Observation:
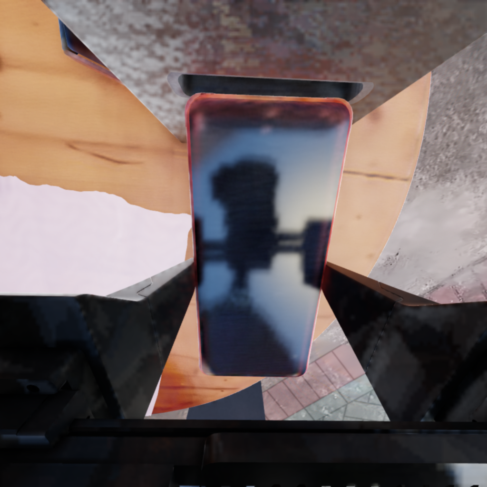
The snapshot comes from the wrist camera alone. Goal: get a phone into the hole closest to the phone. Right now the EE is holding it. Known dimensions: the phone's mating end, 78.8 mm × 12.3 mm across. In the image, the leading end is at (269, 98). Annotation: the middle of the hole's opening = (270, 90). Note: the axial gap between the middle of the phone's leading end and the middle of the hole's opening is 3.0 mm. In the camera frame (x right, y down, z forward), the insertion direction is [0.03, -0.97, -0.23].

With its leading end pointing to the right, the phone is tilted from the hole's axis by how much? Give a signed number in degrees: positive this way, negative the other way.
0.7

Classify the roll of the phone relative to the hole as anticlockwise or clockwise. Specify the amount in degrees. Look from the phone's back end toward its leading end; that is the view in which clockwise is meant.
1.0° anticlockwise

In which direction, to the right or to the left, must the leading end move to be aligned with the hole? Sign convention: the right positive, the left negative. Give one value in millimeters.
0

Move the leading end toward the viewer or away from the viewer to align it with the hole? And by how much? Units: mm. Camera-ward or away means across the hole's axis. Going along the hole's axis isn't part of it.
0 mm

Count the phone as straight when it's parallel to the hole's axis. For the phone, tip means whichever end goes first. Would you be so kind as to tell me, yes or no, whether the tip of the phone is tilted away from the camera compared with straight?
No

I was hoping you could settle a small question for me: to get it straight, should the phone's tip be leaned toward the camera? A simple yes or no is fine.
No

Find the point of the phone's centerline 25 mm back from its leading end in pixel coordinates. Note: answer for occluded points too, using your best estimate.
(266, 156)

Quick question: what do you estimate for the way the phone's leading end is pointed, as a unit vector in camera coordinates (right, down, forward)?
[0.03, -0.96, -0.29]

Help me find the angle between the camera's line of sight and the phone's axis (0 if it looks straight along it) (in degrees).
67.1

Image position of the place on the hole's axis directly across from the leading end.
(270, 98)

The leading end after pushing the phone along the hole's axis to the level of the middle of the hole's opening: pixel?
(270, 90)

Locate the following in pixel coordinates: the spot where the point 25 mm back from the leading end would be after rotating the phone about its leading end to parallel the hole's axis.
(266, 156)
